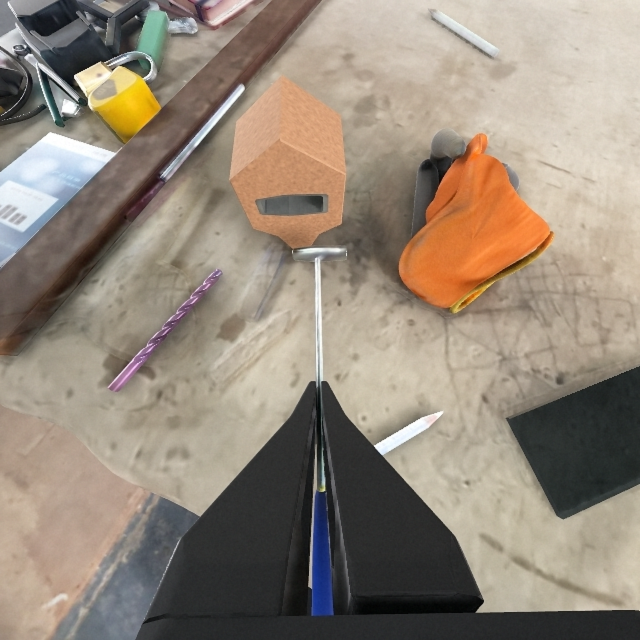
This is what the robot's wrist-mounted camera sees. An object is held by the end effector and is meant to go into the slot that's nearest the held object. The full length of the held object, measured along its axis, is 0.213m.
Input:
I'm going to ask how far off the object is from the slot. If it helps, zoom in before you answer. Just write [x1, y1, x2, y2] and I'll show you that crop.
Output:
[180, 180, 430, 430]
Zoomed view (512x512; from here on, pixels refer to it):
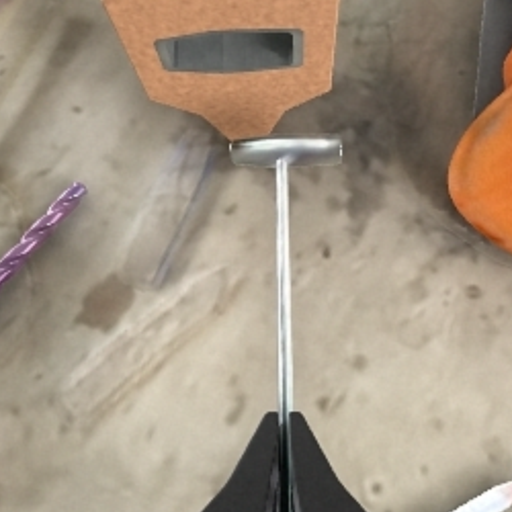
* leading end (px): (286, 137)
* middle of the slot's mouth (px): (230, 52)
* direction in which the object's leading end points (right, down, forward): [-0.02, -0.92, 0.38]
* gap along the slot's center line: 24.0 mm
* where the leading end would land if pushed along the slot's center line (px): (283, 82)
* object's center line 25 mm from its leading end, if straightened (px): (288, 201)
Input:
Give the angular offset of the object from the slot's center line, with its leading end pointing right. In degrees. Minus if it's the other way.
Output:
1
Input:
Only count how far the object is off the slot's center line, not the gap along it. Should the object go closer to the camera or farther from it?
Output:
Closer
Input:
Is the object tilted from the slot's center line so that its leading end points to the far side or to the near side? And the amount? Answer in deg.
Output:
6 degrees to the far side
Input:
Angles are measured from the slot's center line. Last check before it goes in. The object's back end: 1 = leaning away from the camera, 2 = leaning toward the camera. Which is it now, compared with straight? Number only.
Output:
2
